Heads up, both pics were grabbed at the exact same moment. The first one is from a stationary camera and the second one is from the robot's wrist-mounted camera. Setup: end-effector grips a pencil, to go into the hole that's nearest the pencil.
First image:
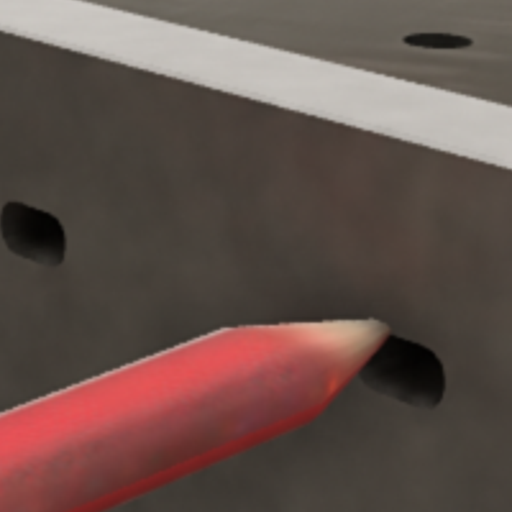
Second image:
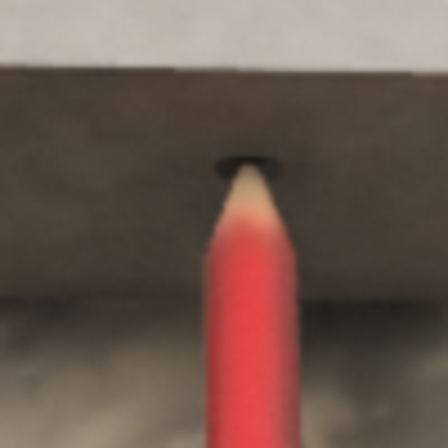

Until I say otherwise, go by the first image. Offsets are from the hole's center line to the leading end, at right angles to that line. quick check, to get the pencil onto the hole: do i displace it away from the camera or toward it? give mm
away from the camera, 2.3 mm

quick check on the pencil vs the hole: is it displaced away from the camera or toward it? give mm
toward the camera, 2.3 mm

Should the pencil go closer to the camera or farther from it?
Farther

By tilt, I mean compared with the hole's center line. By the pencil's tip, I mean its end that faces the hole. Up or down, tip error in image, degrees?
Up 3°

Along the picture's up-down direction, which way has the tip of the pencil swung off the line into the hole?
Upward

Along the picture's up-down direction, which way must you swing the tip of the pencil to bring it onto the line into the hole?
Downward

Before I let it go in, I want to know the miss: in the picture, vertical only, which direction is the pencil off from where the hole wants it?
Up

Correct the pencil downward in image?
Yes
